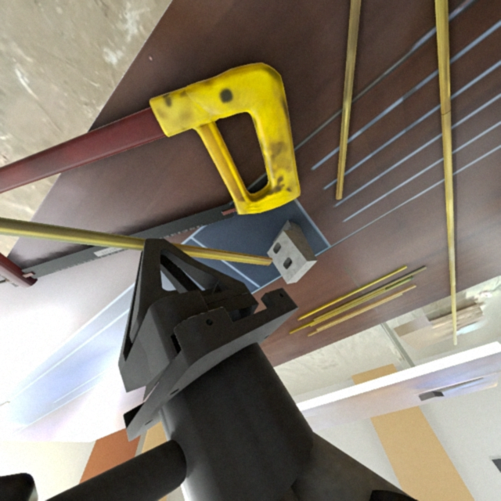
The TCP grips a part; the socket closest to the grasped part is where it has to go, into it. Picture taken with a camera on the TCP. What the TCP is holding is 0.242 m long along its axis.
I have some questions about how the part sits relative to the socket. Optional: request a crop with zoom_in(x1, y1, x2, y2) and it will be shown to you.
zoom_in(230, 200, 330, 300)
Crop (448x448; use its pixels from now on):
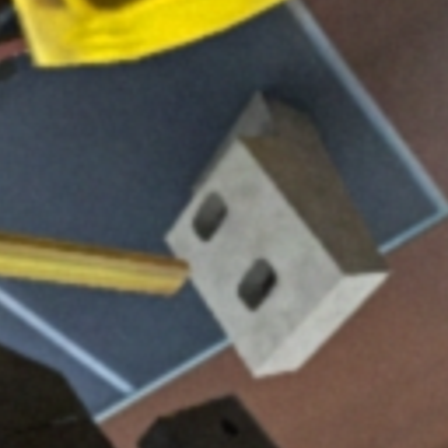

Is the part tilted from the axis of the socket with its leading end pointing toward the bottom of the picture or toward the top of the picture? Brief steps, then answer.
Leading end at [178, 277]
50 mm back along its center line: [15, 256]
If it were straight, that would be at [14, 290]
The difference has a component of 33.7 px toward the top of the picture
At about 4.51 px/mm, that's 33.7 / 4.51 = 7.5 mm
Its back end leans asin(7.5 / 50) = 9° that way, so its leading end points toward the bottom of the picture
=> down

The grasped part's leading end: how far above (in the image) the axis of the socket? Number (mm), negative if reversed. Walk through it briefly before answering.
Leading end at [178, 277], socket at [256, 284]
Gap along the axis ≈ 33.2 mm
Pushed straight in, it lands at [264, 270]
Its miss has a component of 12.8 px toward the top of the picture
Scale that way ≈ 3.57 px/mm
Offset = 12.8 / 3.57 = 3.6 mm
=> +3.6

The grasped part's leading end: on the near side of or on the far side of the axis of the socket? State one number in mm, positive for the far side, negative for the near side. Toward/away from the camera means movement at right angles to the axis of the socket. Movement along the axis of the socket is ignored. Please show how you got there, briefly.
Leading end at [178, 277], socket at [256, 284]
Gap along the axis ≈ 33.2 mm
Pushed straight in, it lands at [264, 270]
Its miss has a component of 9.3 px to the near side
Scale that way ≈ 2.71 px/mm
Offset = 9.3 / 2.71 = 3.4 mm
=> -3.4

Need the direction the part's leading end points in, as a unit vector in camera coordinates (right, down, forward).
[0.79, 0.13, 0.61]

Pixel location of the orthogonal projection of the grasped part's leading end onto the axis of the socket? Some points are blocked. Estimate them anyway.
[170, 292]
